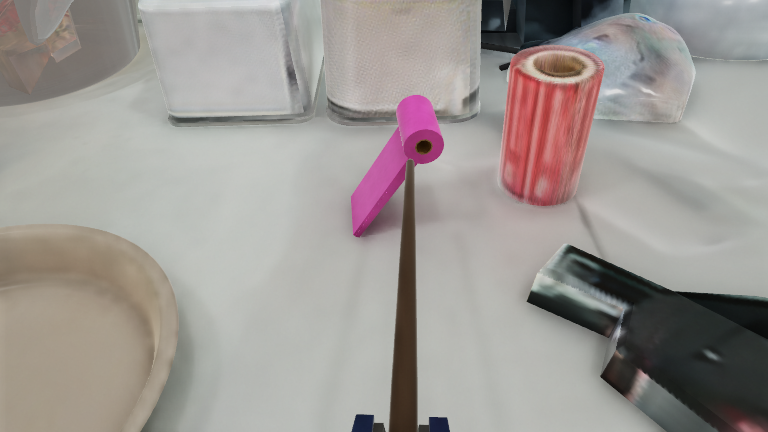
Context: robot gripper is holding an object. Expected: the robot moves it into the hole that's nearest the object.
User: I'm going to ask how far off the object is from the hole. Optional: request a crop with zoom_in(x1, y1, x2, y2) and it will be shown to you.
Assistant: zoom_in(340, 110, 440, 210)
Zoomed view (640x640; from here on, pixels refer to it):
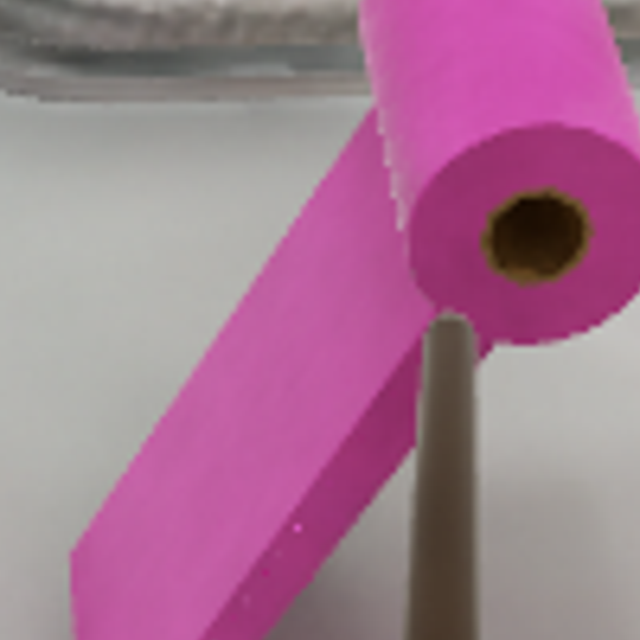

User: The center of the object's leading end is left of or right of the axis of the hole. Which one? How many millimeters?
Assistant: 8.5 mm left

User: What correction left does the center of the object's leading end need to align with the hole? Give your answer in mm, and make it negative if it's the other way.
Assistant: -8.5

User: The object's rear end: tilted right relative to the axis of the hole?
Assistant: No

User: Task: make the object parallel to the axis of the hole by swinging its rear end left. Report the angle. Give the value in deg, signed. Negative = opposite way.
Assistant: -5

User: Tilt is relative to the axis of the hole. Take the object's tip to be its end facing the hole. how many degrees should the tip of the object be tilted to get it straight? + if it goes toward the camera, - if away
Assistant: +11°

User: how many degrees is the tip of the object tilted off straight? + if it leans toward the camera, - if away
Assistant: -11°

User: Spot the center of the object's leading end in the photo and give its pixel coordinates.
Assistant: (450,330)

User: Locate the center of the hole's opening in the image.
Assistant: (536,237)

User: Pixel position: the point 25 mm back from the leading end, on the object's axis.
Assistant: (446,467)

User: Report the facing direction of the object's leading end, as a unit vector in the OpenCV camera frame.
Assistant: [0.05, -0.49, 0.87]

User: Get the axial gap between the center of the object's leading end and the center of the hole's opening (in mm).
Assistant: 10.4

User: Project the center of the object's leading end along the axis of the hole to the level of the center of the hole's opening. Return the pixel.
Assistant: (435,260)
